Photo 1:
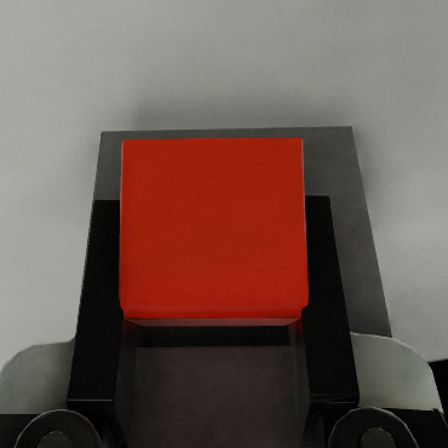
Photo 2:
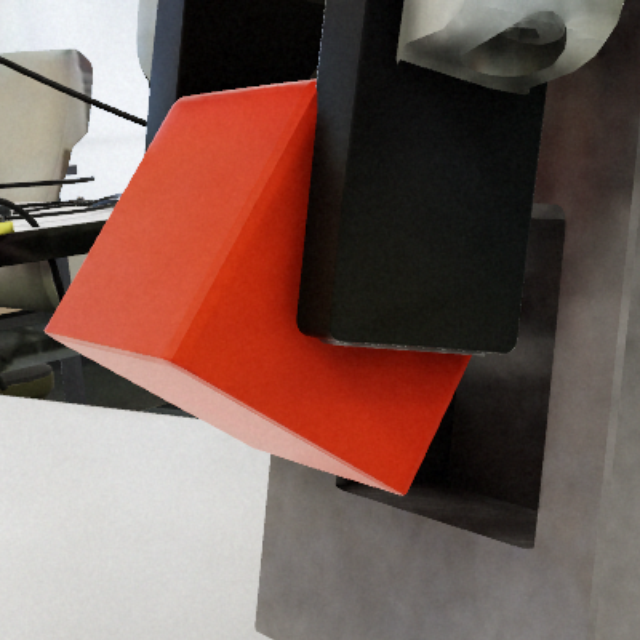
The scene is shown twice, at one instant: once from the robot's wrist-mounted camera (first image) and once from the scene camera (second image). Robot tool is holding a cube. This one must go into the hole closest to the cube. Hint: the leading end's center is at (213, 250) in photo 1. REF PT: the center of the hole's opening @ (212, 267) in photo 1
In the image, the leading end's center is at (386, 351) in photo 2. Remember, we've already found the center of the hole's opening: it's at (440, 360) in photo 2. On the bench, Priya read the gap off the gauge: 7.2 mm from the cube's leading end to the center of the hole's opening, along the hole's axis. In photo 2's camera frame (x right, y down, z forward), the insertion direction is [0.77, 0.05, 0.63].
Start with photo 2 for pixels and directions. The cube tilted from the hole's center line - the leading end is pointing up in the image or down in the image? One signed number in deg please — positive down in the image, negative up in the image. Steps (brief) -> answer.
Leading end at (386, 351)
20 mm back along its center line: (245, 258)
If it were straight, that would be at (222, 342)
The difference has a component of 85.8 px up in the image
At about 10.15 px/mm, that's 85.8 / 10.15 = 8.5 mm
Its rear end leans asin(8.5 / 20) = 25° that way, so its leading end points down in the image
So: 25
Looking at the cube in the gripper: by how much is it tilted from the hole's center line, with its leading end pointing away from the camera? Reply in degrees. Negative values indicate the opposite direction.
1
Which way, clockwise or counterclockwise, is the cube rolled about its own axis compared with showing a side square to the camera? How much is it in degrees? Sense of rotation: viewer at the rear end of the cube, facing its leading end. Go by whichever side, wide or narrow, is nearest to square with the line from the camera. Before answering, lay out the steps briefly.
Across its leading end, its midline runs from (326, 474) to (444, 234)
Square to the camera, that would run from (311, 465) to (461, 238)
So it's rolled about 13° counterclockwise
So: 13° counterclockwise
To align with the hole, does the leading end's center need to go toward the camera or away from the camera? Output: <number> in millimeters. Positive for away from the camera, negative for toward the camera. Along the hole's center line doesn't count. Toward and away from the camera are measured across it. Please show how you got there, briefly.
Photo 2: leading end at (386, 351), hole at (440, 360)
Photo 1: leading end at (213, 250), hole at (212, 267)
Let g be the gap along the axis, d the offset away from photo 2's camera, and s the offset downward in photo 2
s ≈ -0.7 mm
In photo 2 it looks 5.8 mm out along the axis: 0.78 g + 0.62 d = 5.8
In photo 1 it looks 0.3 mm across the axis (right is positive): 1.0 d - 0.05 s = 0.3
Solving: g = 7.2 mm, d = 0.3 mm
So: -0.3
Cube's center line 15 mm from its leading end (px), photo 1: (213, 239)
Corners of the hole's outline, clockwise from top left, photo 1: (131, 201), (292, 198), (308, 345), (119, 347)
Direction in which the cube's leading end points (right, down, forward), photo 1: [0.02, 0.27, 0.96]
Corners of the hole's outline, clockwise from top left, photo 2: (362, 200), (569, 203), (533, 552), (335, 487)
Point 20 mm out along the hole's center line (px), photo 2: (286, 352)
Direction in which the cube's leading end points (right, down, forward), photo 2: [0.67, 0.46, 0.58]
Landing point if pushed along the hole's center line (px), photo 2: (439, 354)
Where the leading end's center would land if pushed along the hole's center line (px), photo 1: (214, 270)
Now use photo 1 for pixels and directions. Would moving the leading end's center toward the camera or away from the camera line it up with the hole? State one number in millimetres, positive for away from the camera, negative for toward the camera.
0.6
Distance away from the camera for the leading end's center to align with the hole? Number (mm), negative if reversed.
0.6
